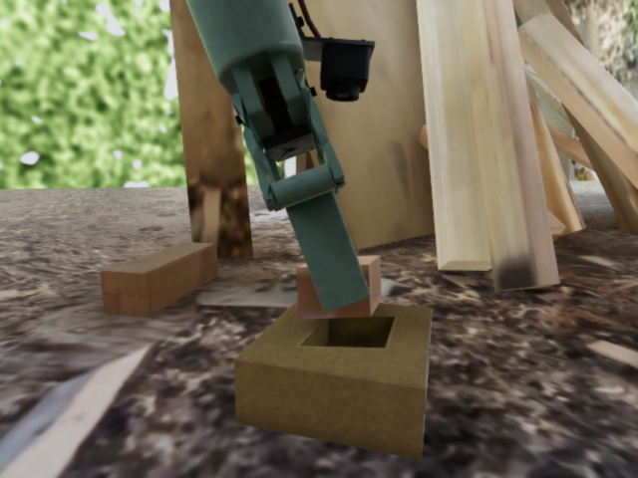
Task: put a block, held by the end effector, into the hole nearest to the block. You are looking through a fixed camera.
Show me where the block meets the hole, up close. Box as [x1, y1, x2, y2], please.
[240, 250, 430, 440]
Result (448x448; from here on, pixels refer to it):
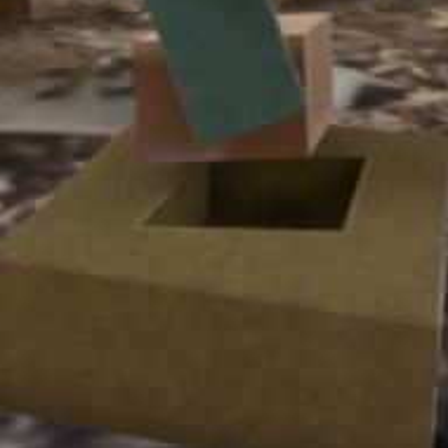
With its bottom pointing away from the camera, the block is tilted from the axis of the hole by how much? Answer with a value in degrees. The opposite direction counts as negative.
-5.9
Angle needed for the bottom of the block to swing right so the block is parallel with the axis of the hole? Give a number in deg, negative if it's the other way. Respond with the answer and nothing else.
-3.4
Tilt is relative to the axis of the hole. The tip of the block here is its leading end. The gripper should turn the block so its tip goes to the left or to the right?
So the tip goes to the left.
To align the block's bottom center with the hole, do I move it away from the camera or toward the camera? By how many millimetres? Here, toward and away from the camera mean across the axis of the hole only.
17.6 mm toward
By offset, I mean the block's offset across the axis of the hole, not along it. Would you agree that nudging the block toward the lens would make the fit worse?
No
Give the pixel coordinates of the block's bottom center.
[243, 138]
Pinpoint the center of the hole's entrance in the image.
[263, 188]
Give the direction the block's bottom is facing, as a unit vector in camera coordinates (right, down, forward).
[0.04, 1.00, 0.08]
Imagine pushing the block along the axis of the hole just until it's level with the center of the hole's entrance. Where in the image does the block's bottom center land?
[243, 157]
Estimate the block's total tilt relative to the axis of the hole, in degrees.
6.8
